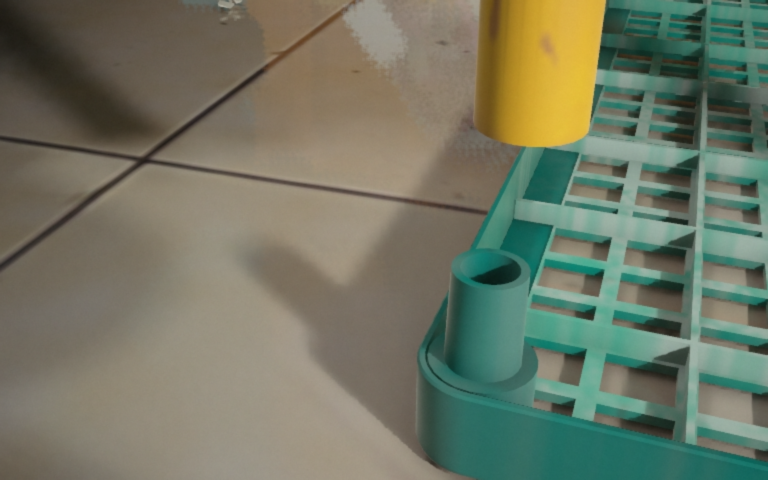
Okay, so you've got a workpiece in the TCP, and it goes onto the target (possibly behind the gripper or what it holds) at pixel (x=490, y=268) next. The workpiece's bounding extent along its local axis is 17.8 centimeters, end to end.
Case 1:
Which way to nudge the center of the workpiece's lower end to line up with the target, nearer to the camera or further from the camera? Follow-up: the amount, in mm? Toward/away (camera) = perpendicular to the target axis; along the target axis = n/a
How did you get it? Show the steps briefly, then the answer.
Bottom at [530, 123], target at [490, 268]
Gap along the axis ≈ 33.0 mm
Pushed straight on, it lands at [513, 285]
Its miss has a component of 15.1 px nearer to the camera
Scale that way ≈ 2.74 px/mm
Offset = 15.1 / 2.74 = 5.5 mm
So: Further, 5.5 mm

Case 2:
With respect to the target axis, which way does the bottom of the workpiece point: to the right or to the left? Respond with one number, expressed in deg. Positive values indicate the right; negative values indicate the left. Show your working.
Bottom at [530, 123]
10 mm back along its center line: [535, 66]
If it were straight, that would be at [536, 66]
The difference has a component of 0.9 px to the left
At about 6.15 px/mm, that's 0.9 / 6.15 = 0.1 mm
Its top leans asin(0.1 / 10) = 1° that way, so its bottom points to the right
So: 1

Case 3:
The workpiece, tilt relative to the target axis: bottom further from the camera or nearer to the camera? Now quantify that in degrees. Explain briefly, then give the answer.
If it were straight, the workpiece would be seen about 68° from end-on
It's seen about 68° from end-on
Its top leans 68 - 68 = 0°
So: 0°

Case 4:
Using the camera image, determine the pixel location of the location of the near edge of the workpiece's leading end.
[529, 146]

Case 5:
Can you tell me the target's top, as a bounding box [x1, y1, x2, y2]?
[451, 248, 530, 290]

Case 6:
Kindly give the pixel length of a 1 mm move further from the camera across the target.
2.7

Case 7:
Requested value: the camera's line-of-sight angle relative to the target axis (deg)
58°

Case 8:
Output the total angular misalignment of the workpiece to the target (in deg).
1°
